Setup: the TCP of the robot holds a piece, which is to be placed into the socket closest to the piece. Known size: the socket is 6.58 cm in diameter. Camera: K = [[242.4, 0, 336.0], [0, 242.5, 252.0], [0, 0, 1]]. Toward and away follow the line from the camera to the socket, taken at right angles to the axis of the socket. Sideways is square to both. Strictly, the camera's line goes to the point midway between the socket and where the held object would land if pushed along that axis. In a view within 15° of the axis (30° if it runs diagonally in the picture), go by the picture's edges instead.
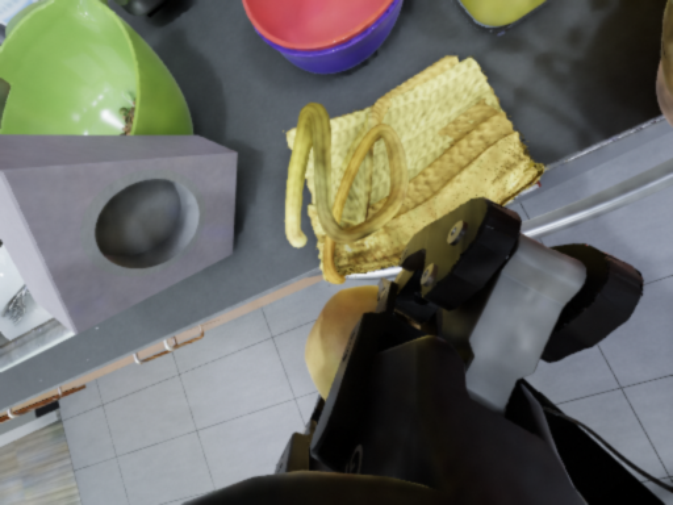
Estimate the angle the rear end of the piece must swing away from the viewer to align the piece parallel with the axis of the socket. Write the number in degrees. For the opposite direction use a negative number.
-8

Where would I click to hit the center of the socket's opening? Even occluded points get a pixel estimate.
x=156, y=225

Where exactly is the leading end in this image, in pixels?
x=316, y=319

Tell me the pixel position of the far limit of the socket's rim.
x=187, y=244

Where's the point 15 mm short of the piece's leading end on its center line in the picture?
x=340, y=332

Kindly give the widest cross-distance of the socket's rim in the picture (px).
109 px

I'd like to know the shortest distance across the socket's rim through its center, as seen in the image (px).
84 px

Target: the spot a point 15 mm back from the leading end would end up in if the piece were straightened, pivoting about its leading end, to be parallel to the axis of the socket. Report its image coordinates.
x=339, y=333

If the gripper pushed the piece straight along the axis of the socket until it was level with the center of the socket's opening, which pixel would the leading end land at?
x=159, y=227
